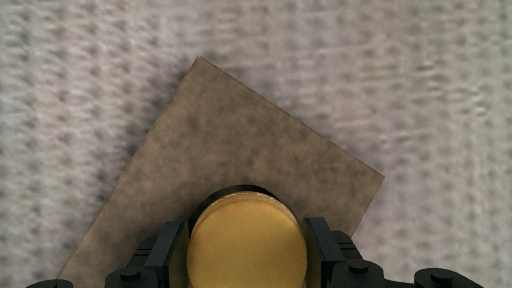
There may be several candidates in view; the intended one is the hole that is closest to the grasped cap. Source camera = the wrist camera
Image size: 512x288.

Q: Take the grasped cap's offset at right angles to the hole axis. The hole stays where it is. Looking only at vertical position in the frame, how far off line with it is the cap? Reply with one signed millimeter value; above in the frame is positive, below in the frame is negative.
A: +0.8 mm

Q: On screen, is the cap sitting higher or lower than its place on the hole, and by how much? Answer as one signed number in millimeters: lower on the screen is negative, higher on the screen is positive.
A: +0.8 mm

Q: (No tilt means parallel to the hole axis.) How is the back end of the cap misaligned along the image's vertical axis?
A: Tilted down

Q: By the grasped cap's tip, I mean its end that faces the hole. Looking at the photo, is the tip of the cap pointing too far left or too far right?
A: It's pointing too far right.
